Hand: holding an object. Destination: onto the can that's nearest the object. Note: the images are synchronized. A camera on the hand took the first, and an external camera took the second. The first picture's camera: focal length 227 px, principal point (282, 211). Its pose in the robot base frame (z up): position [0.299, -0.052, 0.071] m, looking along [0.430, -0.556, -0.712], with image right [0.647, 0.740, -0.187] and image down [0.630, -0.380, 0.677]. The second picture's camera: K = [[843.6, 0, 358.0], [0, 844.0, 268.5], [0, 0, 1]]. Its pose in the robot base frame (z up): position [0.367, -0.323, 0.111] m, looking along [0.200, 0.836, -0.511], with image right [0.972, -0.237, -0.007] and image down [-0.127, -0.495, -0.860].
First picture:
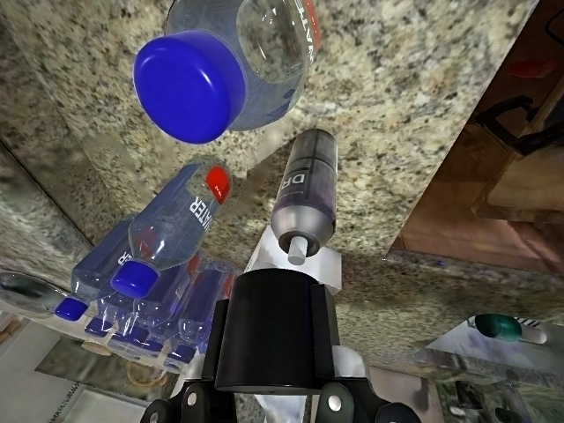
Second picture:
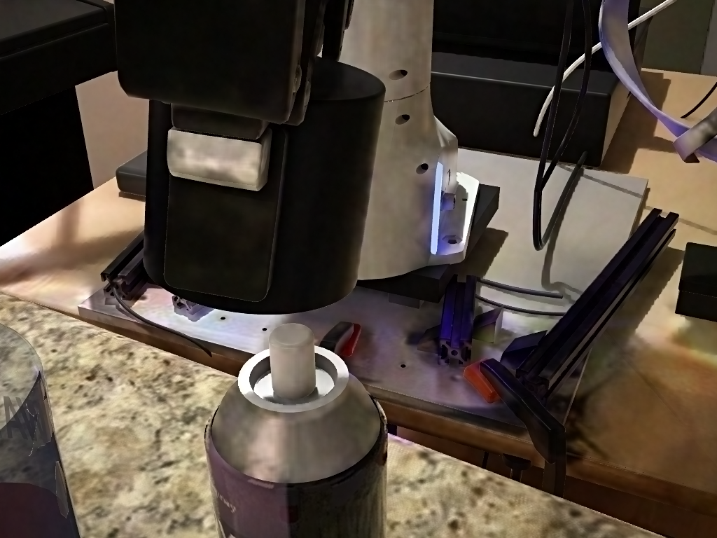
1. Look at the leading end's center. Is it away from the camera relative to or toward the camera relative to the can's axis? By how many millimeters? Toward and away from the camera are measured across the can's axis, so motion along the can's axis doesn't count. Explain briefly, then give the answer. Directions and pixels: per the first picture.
The first picture: leading end at (276, 288), can at (296, 261)
The second picture: leading end at (252, 264), can at (291, 333)
Let g be the gap along the axis, d the offset away from the first picture's camera, and s the offset to the right in the first picture
s ≈ -8.7 mm
In the first picture it looks 17.7 mm out along the axis: 0.83 g + 0.56 d + 0.02 s = 17.7
In the second picture it looks 17.3 mm out along the axis: 0.82 g - 0.36 d + 0.45 s = 17.3
Solving: g = 24.2 mm, d = -3.9 mm
So: Toward, 3.9 mm
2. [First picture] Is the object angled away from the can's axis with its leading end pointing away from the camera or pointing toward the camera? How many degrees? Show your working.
Leading end at (276, 288)
30 mm back along its center line: (274, 347)
If it were straight, that would be at (264, 344)
The difference has a component of 1.2 px away from the camera
At about 0.6 px/mm, that's 1.2 / 0.6 = 2.0 mm
Its tail end leans asin(2.0 / 30) = 4° that way, so its leading end points toward the camera
So: Toward, 4°
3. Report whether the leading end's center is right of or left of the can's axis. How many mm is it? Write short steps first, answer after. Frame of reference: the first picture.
Leading end at (276, 288), can at (296, 261)
Gap along the axis ≈ 24.1 mm
Pushed straight on, it lands at (283, 255)
Its miss has a component of 13.0 px left
Scale that way ≈ 1.5 px/mm
Offset = 13.0 / 1.5 = 8.7 mm
So: Left, 8.7 mm
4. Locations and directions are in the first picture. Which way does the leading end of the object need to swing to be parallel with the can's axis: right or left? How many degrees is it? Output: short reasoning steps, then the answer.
Leading end at (276, 288)
30 mm back along its center line: (274, 347)
If it were straight, that would be at (264, 344)
The difference has a component of 10.2 px right
At about 2.02 px/mm, that's 10.2 / 2.02 = 5.0 mm
Its tail end leans asin(5.0 / 30) = 10° that way, so its leading end points left
So: Right, 10°
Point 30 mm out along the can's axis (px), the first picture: (288, 304)
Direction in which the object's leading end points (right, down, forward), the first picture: [0.02, -0.75, 0.67]
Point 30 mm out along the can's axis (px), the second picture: (285, 233)
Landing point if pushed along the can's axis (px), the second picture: (259, 345)
